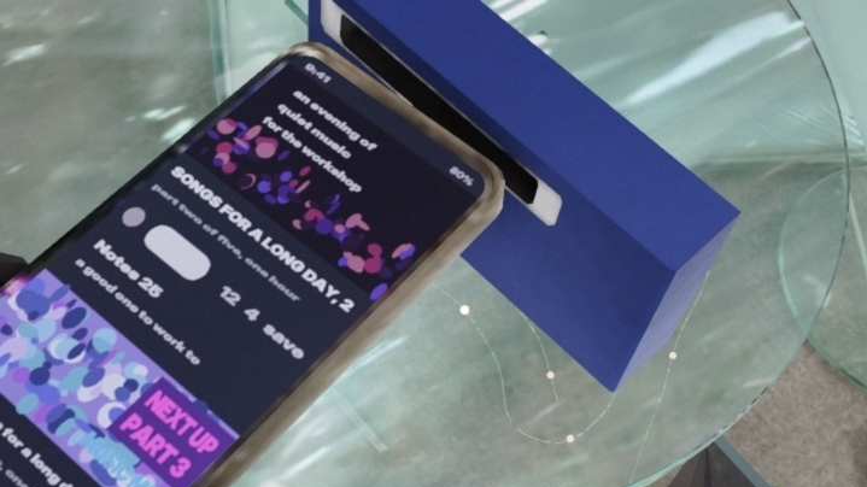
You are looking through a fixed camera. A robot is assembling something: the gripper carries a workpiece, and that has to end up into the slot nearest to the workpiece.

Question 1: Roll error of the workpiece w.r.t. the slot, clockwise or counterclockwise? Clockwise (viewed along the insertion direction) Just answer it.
Counterclockwise
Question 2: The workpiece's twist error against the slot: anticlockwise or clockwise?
The twist error is anticlockwise.
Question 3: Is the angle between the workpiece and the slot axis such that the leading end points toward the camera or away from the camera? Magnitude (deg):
Toward, 2°
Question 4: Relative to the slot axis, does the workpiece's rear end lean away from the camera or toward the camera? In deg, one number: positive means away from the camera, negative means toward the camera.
+2
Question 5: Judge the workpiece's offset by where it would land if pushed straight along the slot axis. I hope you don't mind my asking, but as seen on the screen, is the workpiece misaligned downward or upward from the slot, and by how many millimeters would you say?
Upward, 2.7 mm
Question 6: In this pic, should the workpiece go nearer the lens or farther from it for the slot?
Nearer
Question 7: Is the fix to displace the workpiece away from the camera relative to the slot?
No
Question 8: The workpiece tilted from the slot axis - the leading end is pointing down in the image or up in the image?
Up
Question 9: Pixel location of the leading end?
[409, 113]
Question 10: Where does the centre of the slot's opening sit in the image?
[434, 108]
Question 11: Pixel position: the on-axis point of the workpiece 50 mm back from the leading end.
[274, 237]
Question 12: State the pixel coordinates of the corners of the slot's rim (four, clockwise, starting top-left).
[340, 12], [539, 182], [531, 208], [339, 41]
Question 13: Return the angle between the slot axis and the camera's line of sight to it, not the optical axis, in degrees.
61°
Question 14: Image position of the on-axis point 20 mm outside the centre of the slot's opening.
[379, 148]
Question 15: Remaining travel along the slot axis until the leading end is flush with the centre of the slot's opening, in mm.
6.0 mm
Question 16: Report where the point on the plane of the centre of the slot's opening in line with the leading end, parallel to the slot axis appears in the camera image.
[425, 101]
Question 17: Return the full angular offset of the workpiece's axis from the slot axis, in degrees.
7°
